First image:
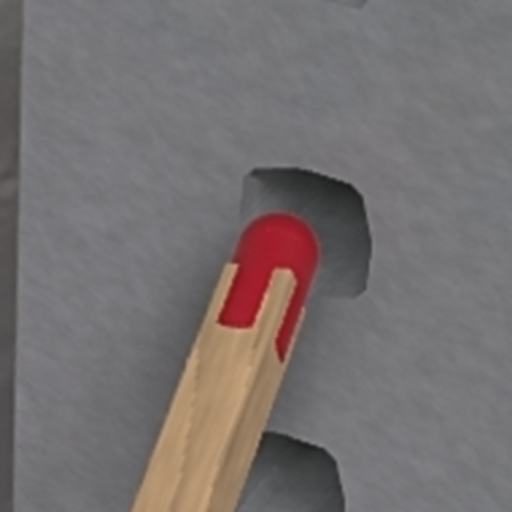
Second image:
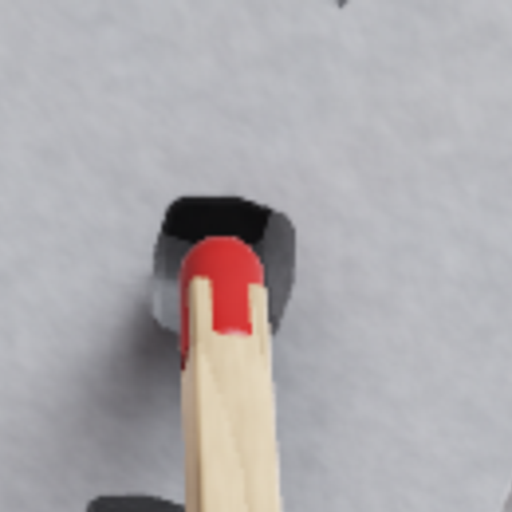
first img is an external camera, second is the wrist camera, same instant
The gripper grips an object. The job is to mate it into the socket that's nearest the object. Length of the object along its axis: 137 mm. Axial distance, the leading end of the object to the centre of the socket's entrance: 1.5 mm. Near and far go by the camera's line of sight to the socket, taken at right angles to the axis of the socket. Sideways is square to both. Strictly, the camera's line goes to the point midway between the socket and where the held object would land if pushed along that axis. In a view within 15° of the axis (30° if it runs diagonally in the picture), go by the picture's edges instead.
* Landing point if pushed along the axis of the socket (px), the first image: (297, 213)
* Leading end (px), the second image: (219, 253)
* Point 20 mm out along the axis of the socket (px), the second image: (229, 342)
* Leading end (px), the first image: (289, 221)
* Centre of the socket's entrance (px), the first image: (304, 233)
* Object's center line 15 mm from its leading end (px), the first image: (237, 361)
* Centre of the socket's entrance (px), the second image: (223, 271)
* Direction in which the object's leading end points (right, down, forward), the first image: [0.33, -0.83, 0.45]
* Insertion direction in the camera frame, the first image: [0.48, -0.52, 0.70]
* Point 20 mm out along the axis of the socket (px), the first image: (203, 345)
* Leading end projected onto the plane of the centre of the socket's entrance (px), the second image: (219, 248)
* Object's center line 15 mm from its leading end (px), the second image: (225, 376)
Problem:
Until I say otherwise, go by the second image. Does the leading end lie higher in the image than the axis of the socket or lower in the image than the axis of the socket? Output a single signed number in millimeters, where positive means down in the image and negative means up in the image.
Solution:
-2
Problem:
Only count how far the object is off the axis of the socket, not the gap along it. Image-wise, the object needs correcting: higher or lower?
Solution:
Lower
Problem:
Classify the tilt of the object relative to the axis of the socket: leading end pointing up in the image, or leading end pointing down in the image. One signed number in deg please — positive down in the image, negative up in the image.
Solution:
-24
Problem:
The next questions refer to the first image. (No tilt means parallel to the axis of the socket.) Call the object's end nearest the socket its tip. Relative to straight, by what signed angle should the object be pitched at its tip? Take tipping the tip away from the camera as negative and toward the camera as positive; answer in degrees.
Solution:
-16°
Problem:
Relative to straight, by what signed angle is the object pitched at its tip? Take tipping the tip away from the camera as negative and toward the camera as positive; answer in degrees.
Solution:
+16°
